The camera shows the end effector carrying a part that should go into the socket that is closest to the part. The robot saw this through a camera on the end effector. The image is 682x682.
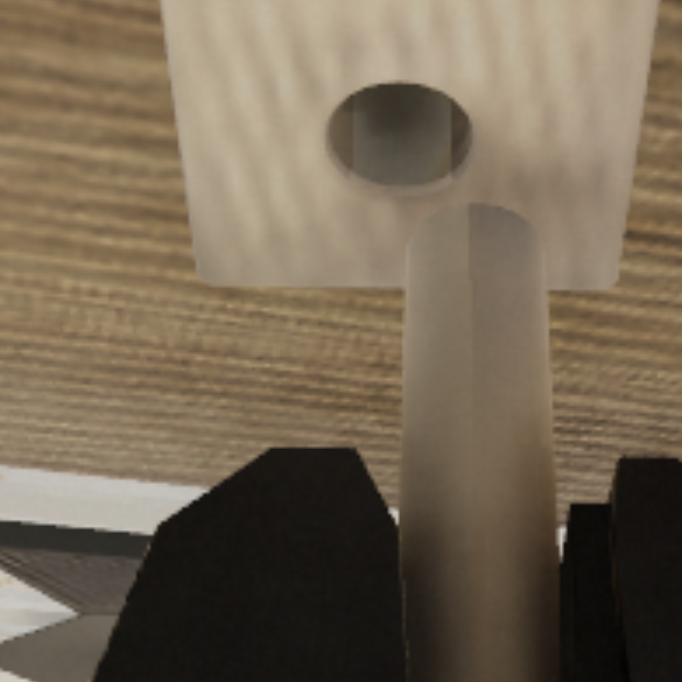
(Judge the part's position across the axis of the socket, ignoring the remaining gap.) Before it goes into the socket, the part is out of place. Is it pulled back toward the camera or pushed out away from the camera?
Pushed out
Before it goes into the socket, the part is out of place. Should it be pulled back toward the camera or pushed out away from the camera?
Pulled back
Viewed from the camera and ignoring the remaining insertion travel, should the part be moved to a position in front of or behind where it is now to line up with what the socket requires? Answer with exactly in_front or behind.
in_front
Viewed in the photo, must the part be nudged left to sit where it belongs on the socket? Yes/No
Yes
